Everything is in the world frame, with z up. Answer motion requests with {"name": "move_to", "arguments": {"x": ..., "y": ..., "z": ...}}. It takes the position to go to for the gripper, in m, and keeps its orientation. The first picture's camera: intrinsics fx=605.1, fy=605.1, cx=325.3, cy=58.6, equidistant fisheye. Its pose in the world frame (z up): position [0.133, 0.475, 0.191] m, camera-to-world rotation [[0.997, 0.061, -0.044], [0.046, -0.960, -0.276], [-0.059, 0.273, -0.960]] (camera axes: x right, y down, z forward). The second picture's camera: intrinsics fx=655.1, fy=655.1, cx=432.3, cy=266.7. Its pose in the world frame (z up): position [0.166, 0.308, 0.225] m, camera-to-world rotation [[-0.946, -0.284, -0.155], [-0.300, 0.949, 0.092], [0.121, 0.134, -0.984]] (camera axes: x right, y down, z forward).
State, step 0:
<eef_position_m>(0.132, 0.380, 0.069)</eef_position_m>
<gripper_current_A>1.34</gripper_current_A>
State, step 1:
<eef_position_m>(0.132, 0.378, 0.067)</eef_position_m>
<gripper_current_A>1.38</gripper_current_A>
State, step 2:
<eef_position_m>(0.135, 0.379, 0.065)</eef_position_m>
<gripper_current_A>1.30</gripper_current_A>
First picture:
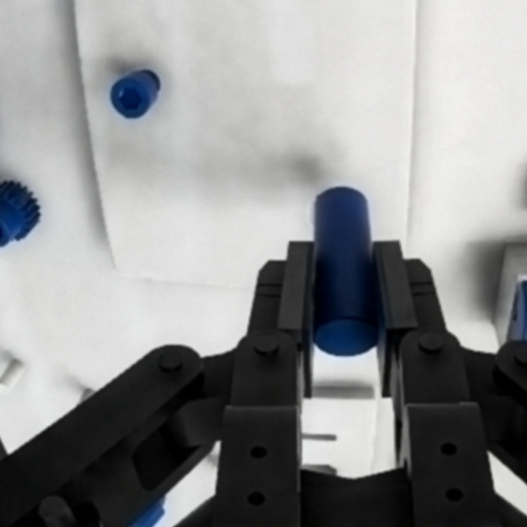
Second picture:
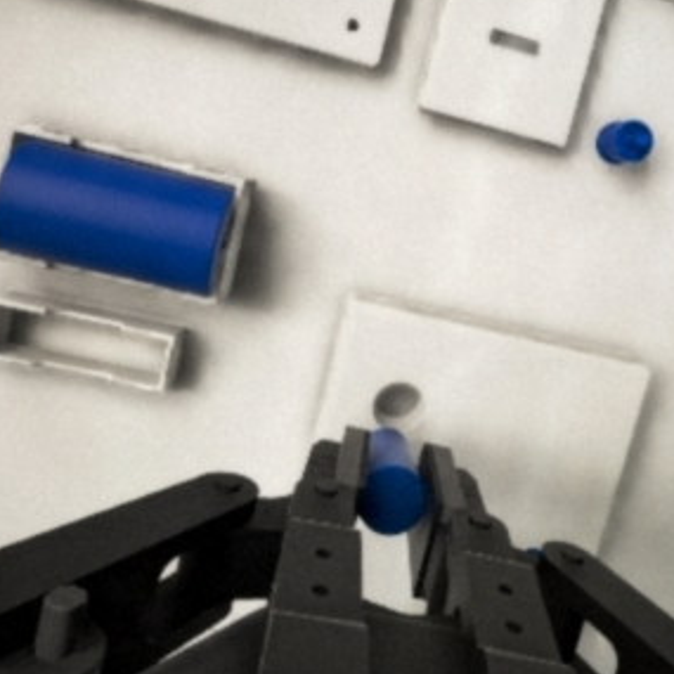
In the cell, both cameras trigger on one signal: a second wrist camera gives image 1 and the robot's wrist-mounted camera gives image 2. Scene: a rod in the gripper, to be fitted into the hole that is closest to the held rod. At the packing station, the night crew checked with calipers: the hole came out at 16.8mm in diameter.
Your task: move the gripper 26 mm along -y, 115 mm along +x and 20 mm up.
{"name": "move_to", "arguments": {"x": 0.250, "y": 0.353, "z": 0.085}}

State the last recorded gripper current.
1.30 A
